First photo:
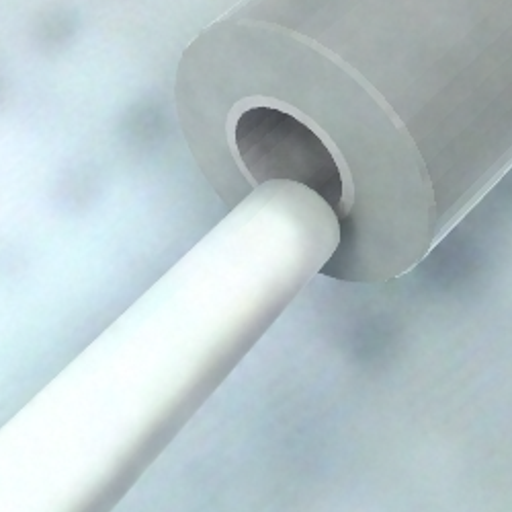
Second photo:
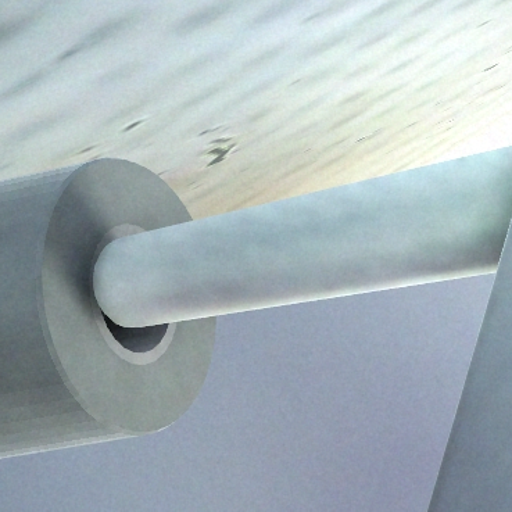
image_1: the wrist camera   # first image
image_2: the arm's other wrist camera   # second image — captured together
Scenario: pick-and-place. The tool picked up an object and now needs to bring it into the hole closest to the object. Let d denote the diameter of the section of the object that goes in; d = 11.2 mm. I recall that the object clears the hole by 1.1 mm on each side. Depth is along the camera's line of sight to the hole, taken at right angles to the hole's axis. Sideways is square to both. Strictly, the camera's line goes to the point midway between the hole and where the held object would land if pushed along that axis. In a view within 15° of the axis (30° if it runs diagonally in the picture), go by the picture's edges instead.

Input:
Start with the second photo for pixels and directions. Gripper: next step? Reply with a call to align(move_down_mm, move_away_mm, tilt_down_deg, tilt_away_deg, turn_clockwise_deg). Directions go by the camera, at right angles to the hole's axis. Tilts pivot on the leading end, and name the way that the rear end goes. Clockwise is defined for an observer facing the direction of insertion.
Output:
align(1.4, 4.8, 0, 3, 0)
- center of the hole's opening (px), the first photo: (285, 162)
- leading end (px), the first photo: (303, 209)
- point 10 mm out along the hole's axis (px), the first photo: (219, 220)
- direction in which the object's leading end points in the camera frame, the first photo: [0.70, -0.64, 0.32]
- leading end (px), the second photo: (117, 284)
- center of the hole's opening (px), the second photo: (135, 293)
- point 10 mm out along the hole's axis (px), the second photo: (211, 279)
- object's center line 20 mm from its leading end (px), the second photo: (268, 256)
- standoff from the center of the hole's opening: 1.4 mm
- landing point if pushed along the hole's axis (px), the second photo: (107, 286)
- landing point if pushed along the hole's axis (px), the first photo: (312, 201)
